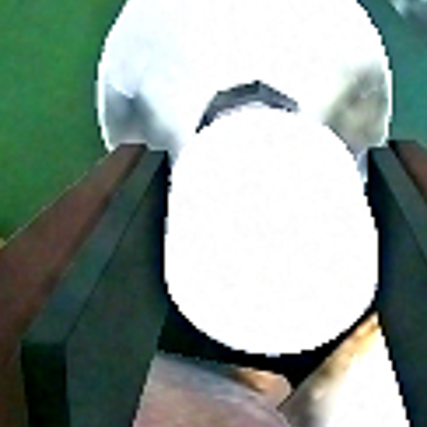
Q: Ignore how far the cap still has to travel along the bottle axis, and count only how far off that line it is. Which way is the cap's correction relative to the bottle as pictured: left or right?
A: Left
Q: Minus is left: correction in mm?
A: -2.2 mm
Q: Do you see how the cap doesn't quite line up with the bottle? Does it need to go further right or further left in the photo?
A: It needs to go further left.
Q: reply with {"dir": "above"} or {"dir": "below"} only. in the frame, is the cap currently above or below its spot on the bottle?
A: {"dir": "above"}
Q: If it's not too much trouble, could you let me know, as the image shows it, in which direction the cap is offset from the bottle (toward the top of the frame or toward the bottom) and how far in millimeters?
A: Toward the top of the frame, 2.7 mm
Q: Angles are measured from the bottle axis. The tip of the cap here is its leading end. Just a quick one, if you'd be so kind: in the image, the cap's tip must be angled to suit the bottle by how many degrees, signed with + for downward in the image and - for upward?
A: +12°
